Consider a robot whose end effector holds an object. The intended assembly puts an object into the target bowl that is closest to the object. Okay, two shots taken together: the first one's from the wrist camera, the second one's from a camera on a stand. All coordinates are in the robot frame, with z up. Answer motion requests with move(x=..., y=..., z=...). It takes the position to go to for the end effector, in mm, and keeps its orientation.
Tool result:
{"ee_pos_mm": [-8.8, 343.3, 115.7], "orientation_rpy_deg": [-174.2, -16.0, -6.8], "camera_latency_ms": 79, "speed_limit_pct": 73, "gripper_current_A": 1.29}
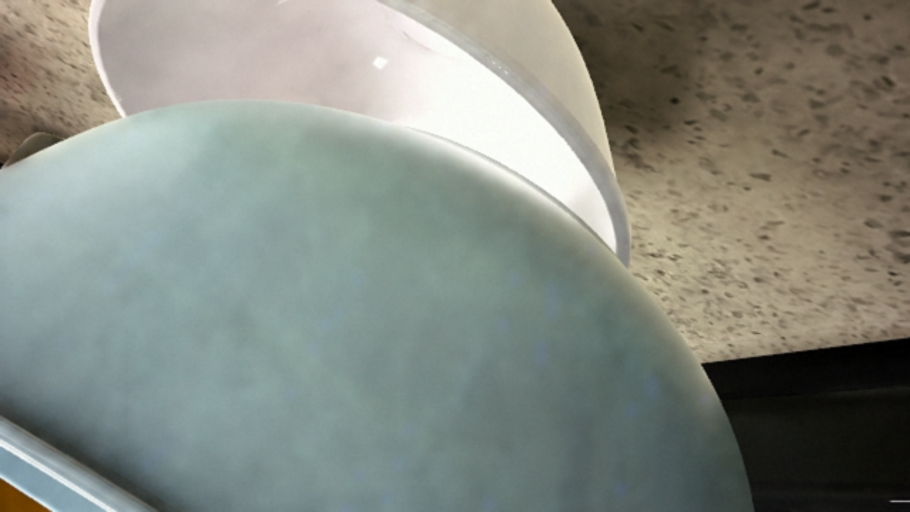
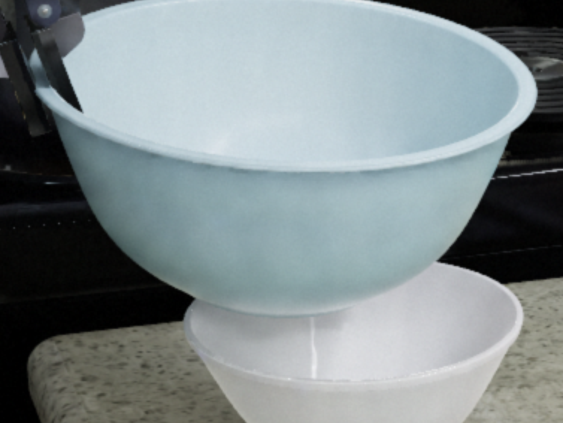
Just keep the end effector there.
move(x=-8.8, y=343.3, z=115.7)
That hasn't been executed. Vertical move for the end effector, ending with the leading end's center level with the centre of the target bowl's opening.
move(x=-8.8, y=343.3, z=103.3)
